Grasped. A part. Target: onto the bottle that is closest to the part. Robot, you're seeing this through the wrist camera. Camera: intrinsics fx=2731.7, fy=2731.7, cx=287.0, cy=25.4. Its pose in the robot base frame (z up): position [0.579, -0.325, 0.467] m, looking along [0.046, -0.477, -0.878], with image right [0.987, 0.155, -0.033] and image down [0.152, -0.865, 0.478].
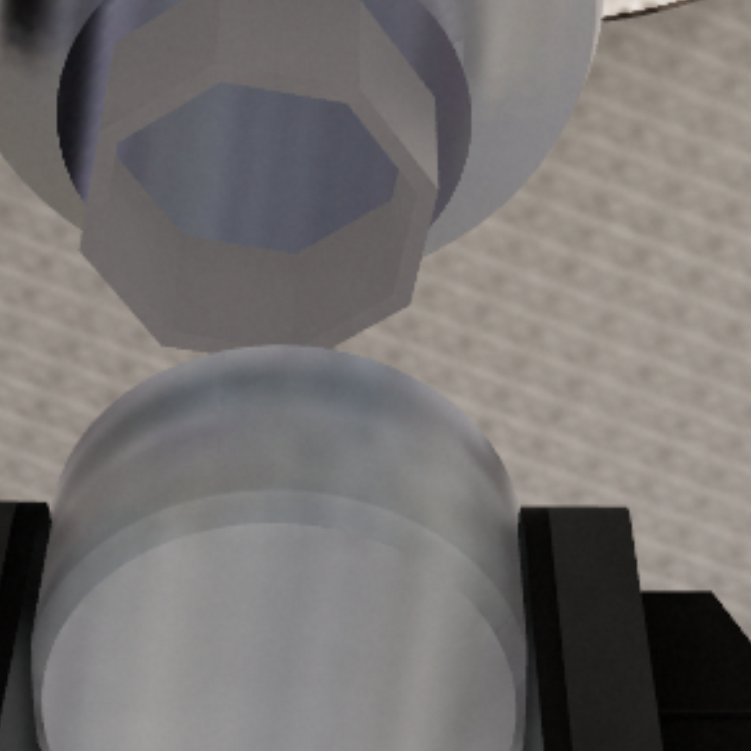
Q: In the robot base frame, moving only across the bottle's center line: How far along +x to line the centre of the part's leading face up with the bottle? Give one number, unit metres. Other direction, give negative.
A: -0.0046

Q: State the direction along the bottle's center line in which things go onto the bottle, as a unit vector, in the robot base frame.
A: [0.00, 0.00, -1.00]

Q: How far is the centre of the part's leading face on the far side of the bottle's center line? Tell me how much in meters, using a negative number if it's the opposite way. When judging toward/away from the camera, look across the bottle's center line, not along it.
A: 0.0116

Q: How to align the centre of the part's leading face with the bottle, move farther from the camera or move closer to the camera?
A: closer

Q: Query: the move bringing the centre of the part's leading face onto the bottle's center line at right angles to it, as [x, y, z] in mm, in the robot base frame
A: [-4.6, 11.2, 0.0]

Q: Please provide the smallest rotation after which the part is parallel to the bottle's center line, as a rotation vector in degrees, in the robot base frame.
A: [1, 0, 0]

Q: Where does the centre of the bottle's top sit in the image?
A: x=255, y=220

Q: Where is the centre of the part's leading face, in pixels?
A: x=285, y=540

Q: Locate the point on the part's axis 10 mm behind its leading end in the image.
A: x=281, y=641

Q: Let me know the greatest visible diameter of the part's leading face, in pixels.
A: 470

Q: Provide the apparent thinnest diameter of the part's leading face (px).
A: 373

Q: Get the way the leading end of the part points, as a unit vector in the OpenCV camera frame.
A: [0.03, -0.47, 0.88]

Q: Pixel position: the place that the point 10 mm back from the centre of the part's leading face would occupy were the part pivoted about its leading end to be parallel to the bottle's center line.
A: x=280, y=642

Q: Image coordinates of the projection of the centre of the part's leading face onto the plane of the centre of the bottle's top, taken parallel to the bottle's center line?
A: x=295, y=357

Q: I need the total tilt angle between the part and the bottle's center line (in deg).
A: 1
